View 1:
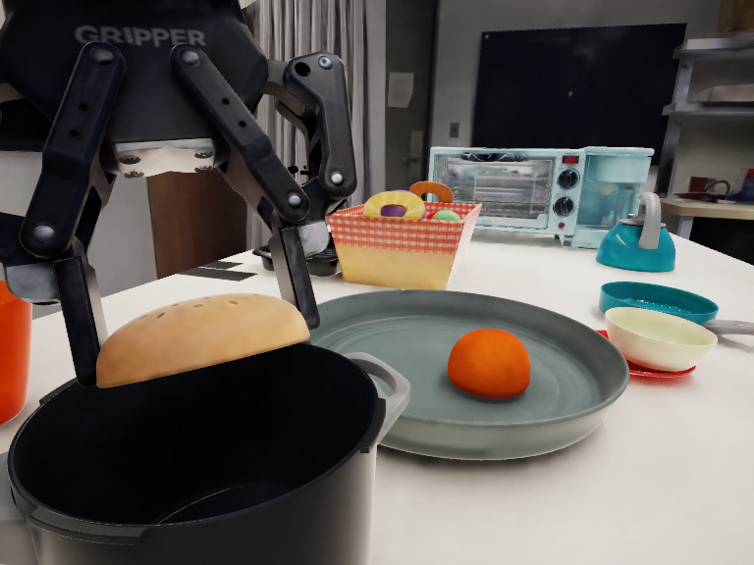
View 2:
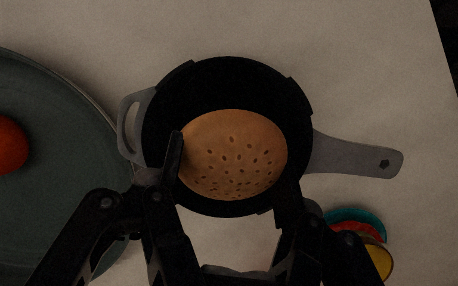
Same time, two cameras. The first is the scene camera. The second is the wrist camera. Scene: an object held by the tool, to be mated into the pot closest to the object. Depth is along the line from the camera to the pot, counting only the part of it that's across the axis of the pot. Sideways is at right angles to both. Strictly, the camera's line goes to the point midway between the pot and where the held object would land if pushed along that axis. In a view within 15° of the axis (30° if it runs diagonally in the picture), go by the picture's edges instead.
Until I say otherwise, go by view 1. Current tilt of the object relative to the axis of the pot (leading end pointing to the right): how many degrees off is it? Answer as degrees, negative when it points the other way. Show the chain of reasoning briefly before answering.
Leading end at (213, 362)
20 mm back along its center line: (202, 304)
If it were straight, that would be at (209, 306)
The difference has a component of 7.3 px to the left
At about 3.22 px/mm, that's 7.3 / 3.22 = 2.3 mm
Its rear end leans asin(2.3 / 20) = 7° that way, so its leading end points to the right
Final answer: +7
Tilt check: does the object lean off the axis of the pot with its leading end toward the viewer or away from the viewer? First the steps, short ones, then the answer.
If it were straight, the object would be seen about 66° from end-on
It's seen about 89° from end-on
Its rear end leans 89 - 66 = 23° away from the viewer, so its leading end points toward the viewer
Final answer: Toward
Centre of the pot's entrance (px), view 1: (216, 400)
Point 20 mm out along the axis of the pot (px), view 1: (213, 347)
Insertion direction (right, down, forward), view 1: [-0.03, 0.97, 0.26]
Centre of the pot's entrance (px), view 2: (228, 145)
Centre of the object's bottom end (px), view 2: (229, 153)
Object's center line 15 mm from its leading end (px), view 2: (229, 171)
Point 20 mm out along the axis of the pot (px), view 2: (229, 157)
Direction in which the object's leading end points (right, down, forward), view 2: [0.01, -0.68, 0.73]
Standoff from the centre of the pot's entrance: 15.1 mm
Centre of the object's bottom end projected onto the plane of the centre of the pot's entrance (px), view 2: (229, 144)
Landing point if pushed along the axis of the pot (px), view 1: (216, 402)
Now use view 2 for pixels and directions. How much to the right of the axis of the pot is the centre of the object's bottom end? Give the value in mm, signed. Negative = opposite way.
+0.8
